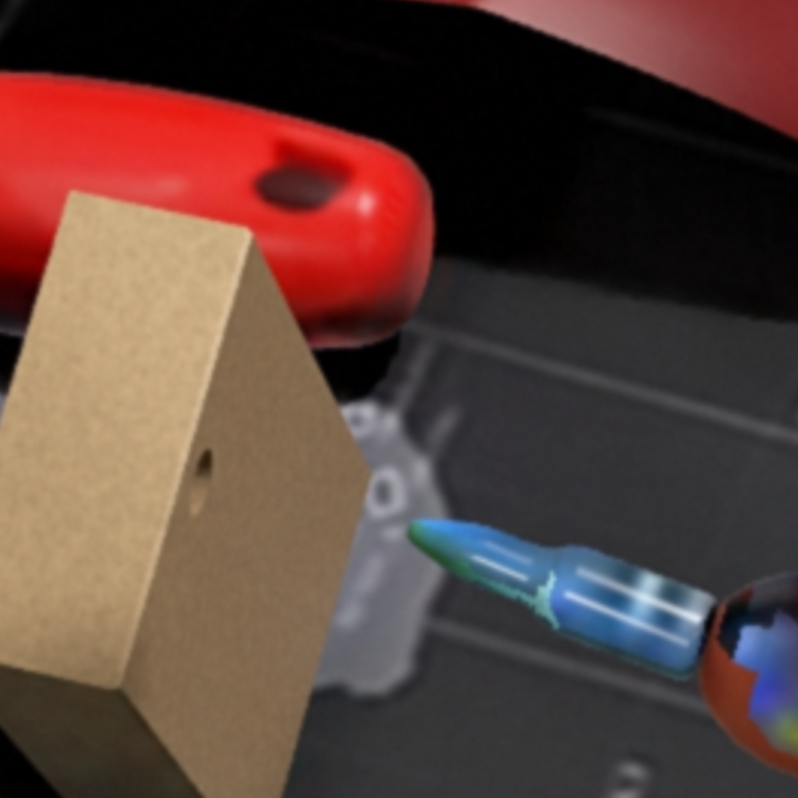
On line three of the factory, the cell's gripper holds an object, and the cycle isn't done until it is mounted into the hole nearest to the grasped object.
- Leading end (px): [407, 529]
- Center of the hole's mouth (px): [201, 482]
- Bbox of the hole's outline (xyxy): [189, 448, 212, 516]
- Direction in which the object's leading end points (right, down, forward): [-0.95, -0.30, 0.08]
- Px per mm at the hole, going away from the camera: 2.6
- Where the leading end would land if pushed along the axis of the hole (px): [200, 482]
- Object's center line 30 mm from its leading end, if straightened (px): [722, 599]
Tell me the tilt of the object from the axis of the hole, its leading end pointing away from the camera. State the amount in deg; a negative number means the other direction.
-8
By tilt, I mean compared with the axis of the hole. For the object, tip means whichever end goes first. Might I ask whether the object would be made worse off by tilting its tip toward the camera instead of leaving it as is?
Yes
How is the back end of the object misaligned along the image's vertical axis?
Tilted down
